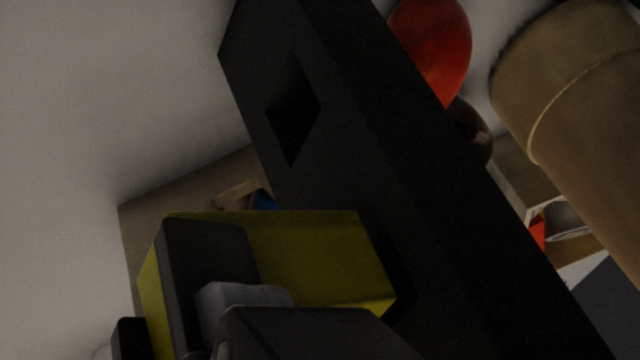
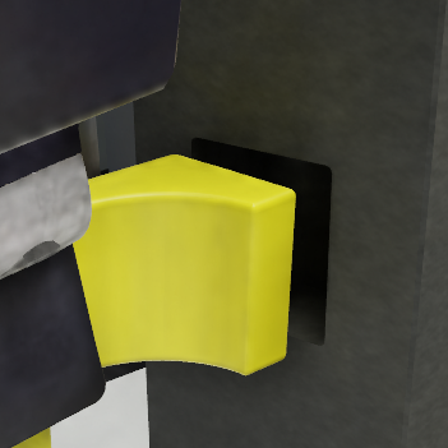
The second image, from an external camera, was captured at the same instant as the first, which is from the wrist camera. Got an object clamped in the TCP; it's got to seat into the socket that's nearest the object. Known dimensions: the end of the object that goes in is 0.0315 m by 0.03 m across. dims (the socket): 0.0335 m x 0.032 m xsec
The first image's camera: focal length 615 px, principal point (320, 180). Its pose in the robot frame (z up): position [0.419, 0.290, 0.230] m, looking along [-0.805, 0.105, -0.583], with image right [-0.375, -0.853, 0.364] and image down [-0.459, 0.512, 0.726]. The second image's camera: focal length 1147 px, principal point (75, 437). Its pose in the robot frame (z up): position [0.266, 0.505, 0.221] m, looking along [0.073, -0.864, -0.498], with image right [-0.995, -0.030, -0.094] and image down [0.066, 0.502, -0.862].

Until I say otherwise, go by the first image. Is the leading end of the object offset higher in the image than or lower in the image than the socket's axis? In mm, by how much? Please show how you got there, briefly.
Leading end at (353, 279), socket at (372, 278)
Gap along the axis ≈ 6.6 mm
Pushed straight in, it lands at (371, 277)
Its miss has a component of 0.9 px up in the image
Scale that way ≈ 3.29 px/mm
Offset = 0.9 / 3.29 = 0.3 mm
Final answer: 0.3 mm higher
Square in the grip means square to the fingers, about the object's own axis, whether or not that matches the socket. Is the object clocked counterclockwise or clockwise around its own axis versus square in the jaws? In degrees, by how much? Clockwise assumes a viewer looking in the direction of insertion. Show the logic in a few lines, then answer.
Across its leading end, its midline runs from (334, 237) to (374, 325)
Square in the fingers, that would run from (331, 241) to (378, 321)
So it's rolled about 8° clockwise
Final answer: 8° clockwise
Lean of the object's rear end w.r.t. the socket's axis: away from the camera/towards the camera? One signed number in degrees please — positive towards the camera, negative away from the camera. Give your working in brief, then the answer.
Leading end at (353, 279)
50 mm back along its center line: (199, 295)
If it were straight, that would be at (195, 297)
The difference has a component of 3.9 px towards the camera
At about 1.34 px/mm, that's 3.9 / 1.34 = 2.9 mm
Its rear end leans asin(2.9 / 50) = 3° that way, so its leading end points away from the camera
Final answer: +3
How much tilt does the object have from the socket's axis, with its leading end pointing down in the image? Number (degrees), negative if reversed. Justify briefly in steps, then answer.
Leading end at (353, 279)
50 mm back along its center line: (199, 295)
If it were straight, that would be at (195, 297)
The difference has a component of 1.4 px up in the image
At about 3.93 px/mm, that's 1.4 / 3.93 = 0.4 mm
Its rear end leans asin(0.4 / 50) = 0° that way
Final answer: 0
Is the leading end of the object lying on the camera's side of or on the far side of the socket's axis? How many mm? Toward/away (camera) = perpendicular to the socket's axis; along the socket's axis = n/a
0.4 mm to the far side
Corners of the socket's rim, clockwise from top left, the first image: (373, 203), (421, 296), (370, 352), (331, 263)
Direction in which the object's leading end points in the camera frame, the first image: [0.82, 0.01, 0.57]
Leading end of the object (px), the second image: (230, 255)
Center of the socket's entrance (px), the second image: (255, 241)
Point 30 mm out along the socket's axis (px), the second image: (131, 296)
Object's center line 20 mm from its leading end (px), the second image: (143, 288)
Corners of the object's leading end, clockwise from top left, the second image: (174, 148), (299, 189), (288, 364), (173, 310)
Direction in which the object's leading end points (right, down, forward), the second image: [0.79, -0.35, 0.51]
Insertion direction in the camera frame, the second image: [0.75, -0.39, 0.53]
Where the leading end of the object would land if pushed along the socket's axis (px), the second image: (256, 244)
